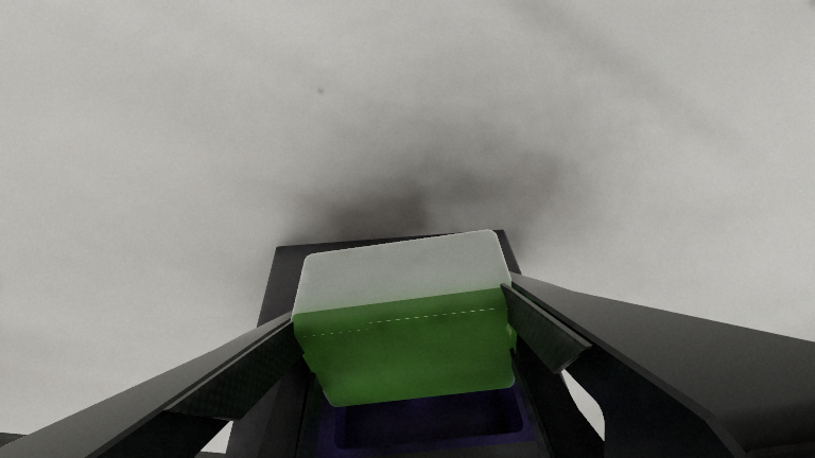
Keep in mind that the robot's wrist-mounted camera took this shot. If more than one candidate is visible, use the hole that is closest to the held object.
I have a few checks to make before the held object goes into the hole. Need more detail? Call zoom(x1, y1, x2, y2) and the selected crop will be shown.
zoom(260, 138, 580, 458)
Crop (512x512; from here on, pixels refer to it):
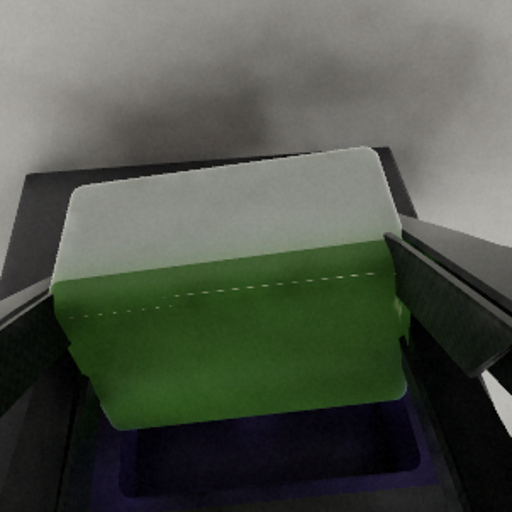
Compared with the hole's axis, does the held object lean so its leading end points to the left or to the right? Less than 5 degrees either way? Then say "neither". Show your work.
Leading end at (253, 353)
30 mm back along its center line: (229, 249)
If it were straight, that would be at (252, 251)
The difference has a component of 22.7 px to the left
At about 6.3 px/mm, that's 22.7 / 6.3 = 3.6 mm
Its tail end leans asin(3.6 / 30) = 7° that way, so its leading end points to the right
Final answer: Right
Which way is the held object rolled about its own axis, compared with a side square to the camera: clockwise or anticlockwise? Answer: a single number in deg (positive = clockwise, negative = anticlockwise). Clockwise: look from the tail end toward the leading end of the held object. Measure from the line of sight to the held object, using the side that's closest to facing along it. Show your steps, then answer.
Across its leading end, its midline runs from (120, 368) to (390, 336)
Square to the camera, that would run from (120, 386) to (384, 320)
So it's rolled about 8° clockwise
Final answer: 8
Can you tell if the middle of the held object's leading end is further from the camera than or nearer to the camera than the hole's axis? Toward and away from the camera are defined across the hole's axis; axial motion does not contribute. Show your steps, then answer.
Leading end at (253, 353), hole at (263, 407)
Gap along the axis ≈ 7.6 mm
Pushed straight in, it lands at (254, 373)
Its miss has a component of 33.3 px further from the camera
Scale that way ≈ 4.92 px/mm
Offset = 33.3 / 4.92 = 6.8 mm
Final answer: Further
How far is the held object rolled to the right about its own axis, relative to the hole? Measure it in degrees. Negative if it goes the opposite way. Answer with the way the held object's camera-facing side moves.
-2
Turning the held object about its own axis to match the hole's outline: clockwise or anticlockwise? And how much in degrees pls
Anticlockwise, 2 degrees
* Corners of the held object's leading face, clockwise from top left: (126, 311), (376, 281), (408, 403), (113, 436)
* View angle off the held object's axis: 32 degrees
